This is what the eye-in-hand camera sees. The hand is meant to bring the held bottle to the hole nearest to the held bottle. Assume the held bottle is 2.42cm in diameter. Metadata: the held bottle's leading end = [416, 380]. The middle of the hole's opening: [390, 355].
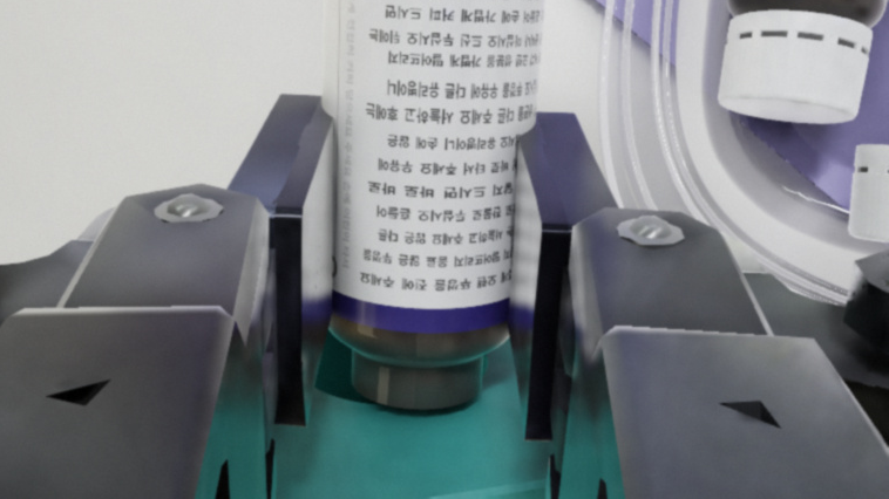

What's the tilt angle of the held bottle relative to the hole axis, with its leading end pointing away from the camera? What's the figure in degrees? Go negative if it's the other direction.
-5
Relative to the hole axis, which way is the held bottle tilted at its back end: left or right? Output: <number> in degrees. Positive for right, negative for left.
0
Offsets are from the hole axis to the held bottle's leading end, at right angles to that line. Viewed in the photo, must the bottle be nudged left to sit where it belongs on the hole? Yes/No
Yes
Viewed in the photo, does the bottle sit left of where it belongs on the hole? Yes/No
No
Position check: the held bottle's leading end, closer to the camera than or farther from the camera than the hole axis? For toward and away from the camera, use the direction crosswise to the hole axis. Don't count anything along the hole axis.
closer
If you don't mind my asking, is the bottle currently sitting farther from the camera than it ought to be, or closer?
closer
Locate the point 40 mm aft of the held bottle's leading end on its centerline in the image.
[431, 50]
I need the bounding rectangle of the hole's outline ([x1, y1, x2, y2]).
[292, 315, 487, 405]
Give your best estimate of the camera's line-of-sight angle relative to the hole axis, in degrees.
63°
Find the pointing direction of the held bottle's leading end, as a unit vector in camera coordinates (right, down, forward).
[-0.05, 0.96, 0.27]
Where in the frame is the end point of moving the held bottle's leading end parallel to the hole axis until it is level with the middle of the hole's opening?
[416, 387]
